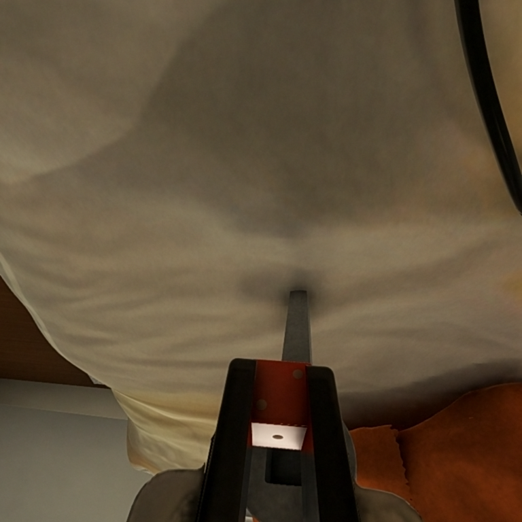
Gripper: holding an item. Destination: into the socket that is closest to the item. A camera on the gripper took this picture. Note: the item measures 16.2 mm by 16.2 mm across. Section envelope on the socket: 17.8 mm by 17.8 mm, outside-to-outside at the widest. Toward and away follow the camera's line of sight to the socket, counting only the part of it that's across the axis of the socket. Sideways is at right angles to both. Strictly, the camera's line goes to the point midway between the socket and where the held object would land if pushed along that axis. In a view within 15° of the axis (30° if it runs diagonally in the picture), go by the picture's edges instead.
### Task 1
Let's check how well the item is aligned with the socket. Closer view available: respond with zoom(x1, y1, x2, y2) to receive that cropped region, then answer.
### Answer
zoom(210, 360, 360, 510)
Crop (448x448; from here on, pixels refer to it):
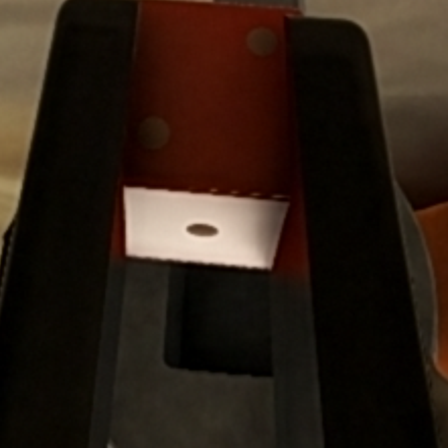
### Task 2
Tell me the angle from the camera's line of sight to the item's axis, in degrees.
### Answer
23
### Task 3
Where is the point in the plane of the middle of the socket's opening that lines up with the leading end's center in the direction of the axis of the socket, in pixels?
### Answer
[250, 280]
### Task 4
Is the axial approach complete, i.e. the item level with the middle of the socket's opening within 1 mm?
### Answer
no
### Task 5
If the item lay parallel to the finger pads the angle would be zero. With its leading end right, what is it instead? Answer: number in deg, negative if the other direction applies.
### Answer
1
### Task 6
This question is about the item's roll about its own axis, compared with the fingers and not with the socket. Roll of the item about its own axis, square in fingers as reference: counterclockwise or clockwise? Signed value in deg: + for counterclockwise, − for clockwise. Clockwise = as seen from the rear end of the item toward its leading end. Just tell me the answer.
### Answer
0
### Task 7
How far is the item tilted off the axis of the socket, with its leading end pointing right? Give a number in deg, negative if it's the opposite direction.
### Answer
-11
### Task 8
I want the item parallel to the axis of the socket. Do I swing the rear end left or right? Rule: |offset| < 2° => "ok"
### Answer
left
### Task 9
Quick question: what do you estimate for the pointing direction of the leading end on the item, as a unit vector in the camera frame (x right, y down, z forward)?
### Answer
[0.01, 0.75, 0.66]
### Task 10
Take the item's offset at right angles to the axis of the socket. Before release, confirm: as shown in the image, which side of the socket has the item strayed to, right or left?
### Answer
Right
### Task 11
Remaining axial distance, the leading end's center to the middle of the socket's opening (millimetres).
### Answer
33.0 mm
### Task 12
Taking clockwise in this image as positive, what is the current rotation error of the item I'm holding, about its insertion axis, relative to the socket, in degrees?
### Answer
-2°
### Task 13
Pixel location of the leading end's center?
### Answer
[204, 172]
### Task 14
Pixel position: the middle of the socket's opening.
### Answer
[244, 282]
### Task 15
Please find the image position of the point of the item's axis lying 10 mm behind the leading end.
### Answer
[207, 120]
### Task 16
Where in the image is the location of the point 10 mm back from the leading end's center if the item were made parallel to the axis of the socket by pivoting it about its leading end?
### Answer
[185, 127]
